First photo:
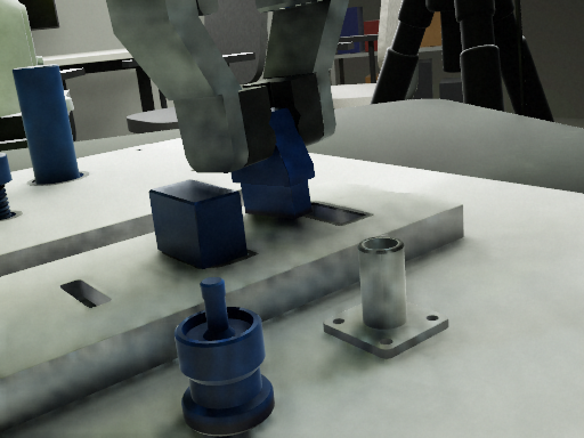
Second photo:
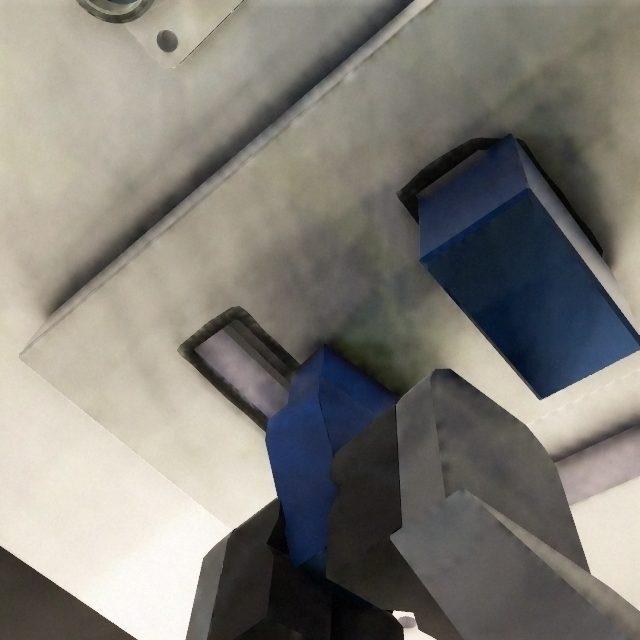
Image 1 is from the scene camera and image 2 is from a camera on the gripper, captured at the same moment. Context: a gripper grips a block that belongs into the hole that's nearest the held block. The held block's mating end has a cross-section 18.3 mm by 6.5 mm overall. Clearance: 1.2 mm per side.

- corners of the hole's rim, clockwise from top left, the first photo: (288, 209), (313, 202), (367, 214), (341, 223)
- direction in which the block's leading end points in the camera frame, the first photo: [0.15, 0.95, 0.27]
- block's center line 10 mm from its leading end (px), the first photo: (272, 175)
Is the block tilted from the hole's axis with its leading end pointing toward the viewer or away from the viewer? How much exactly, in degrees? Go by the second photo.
0°
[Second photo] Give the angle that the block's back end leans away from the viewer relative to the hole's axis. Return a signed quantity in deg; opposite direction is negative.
0
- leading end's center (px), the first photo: (278, 212)
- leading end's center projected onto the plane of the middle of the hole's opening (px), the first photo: (278, 216)
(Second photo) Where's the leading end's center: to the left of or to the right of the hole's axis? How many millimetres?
right, 12.3 mm
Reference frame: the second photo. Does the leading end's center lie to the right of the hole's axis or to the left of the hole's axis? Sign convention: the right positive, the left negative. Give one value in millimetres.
+12.3
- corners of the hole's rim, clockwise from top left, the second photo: (189, 351), (237, 317), (343, 420), (295, 447)
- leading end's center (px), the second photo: (362, 396)
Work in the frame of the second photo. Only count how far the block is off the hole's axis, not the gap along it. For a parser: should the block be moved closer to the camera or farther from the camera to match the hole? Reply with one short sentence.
It should be moved farther from the camera.
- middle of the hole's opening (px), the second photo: (268, 386)
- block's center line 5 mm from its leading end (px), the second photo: (361, 422)
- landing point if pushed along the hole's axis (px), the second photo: (362, 391)
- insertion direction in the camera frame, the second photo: [0.12, -0.55, 0.83]
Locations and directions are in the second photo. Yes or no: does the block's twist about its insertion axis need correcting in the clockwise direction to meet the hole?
Yes
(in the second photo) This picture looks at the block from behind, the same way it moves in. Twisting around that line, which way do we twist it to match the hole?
Clockwise.
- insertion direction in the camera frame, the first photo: [0.09, 0.95, 0.29]
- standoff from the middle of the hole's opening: 1.0 mm
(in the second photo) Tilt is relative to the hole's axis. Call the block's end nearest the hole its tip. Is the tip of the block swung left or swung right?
It's swung left.
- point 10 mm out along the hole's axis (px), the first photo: (323, 174)
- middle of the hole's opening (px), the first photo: (326, 212)
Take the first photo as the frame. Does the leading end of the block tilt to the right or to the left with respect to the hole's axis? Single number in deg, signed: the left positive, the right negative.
-3
